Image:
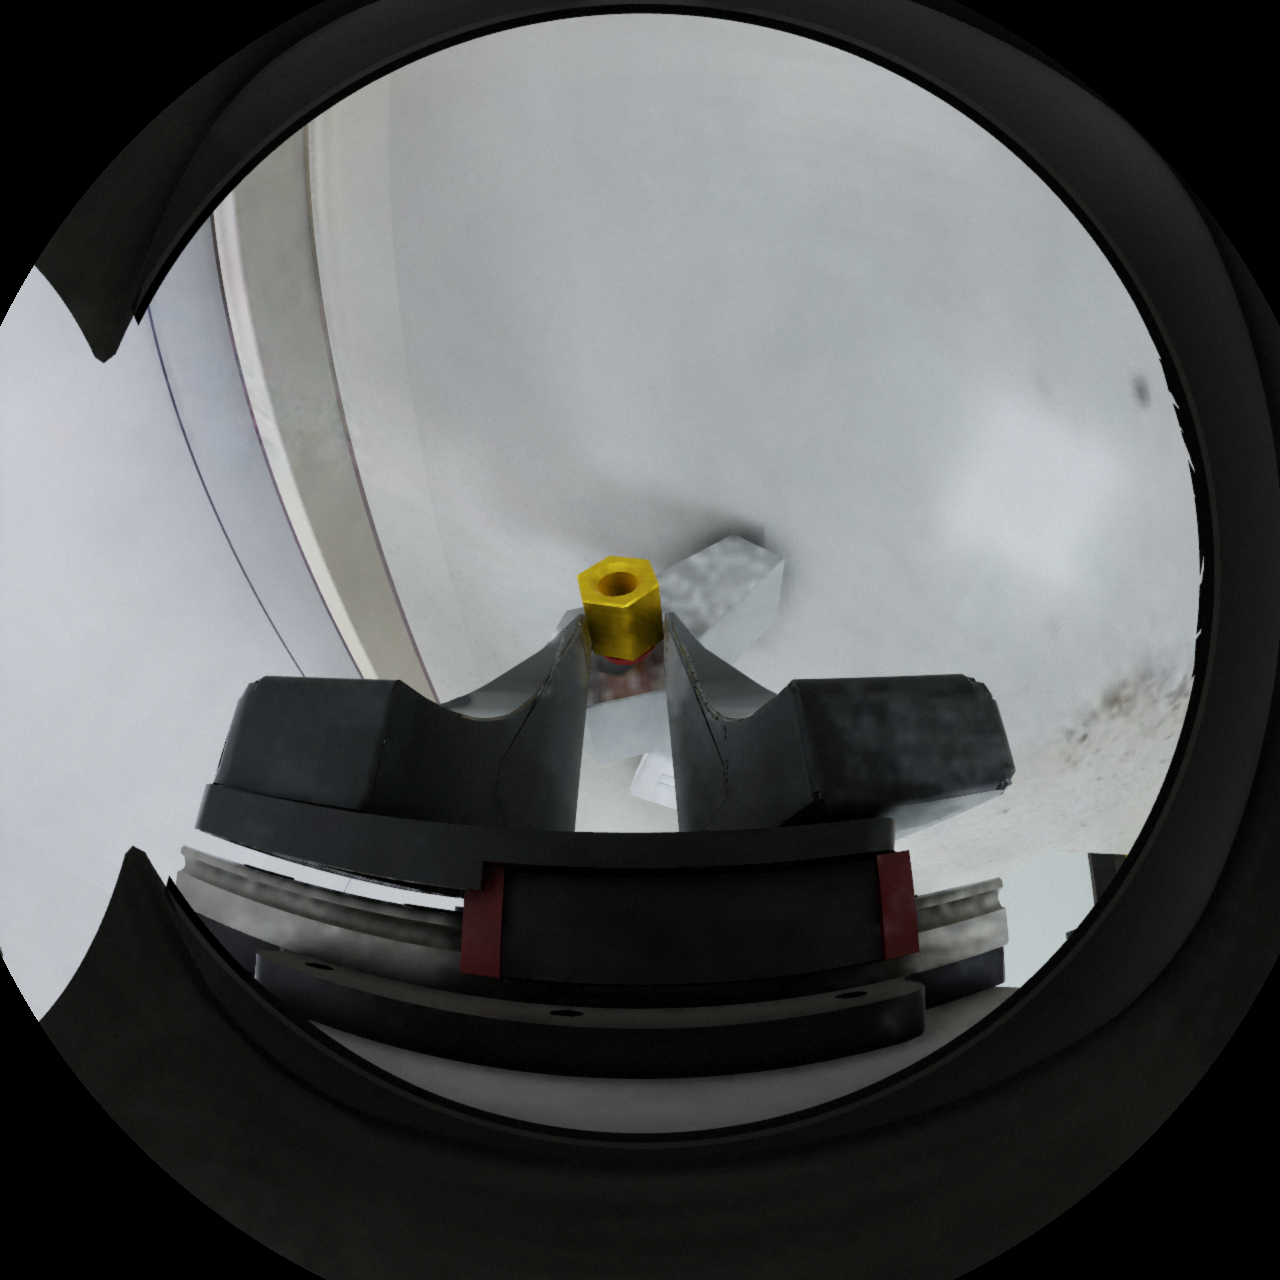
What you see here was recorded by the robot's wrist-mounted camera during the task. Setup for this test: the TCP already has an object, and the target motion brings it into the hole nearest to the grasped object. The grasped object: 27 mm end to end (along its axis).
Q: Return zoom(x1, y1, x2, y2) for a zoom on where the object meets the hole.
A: zoom(550, 550, 750, 750)
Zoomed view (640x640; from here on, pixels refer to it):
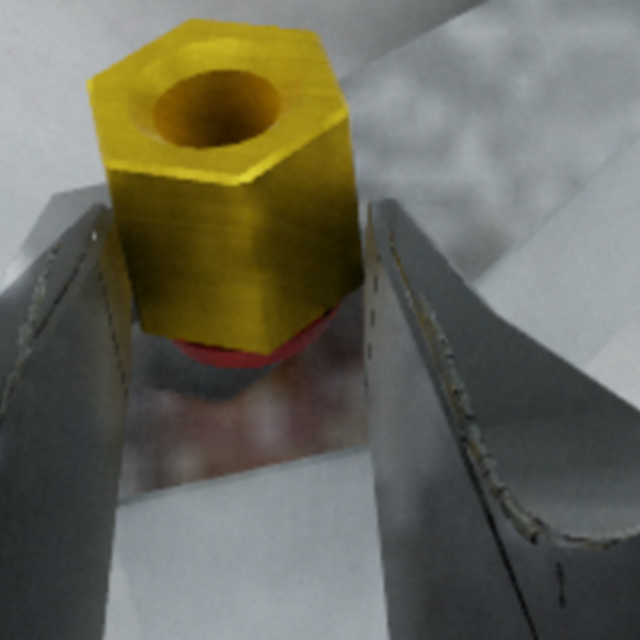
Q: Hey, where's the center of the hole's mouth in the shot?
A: [200, 306]
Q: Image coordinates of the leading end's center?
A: [247, 302]
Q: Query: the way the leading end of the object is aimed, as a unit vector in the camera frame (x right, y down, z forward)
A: [0.10, 0.70, 0.71]
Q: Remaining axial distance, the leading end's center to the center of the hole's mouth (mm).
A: 2.8 mm
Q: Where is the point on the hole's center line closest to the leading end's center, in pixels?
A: [197, 287]
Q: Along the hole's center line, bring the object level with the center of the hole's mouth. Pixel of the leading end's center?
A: [250, 321]
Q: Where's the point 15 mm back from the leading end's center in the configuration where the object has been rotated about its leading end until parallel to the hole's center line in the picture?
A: [231, 191]
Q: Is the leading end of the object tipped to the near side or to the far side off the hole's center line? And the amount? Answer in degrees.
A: Far side, 0.1°
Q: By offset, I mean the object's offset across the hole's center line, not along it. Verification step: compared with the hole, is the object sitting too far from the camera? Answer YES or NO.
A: NO
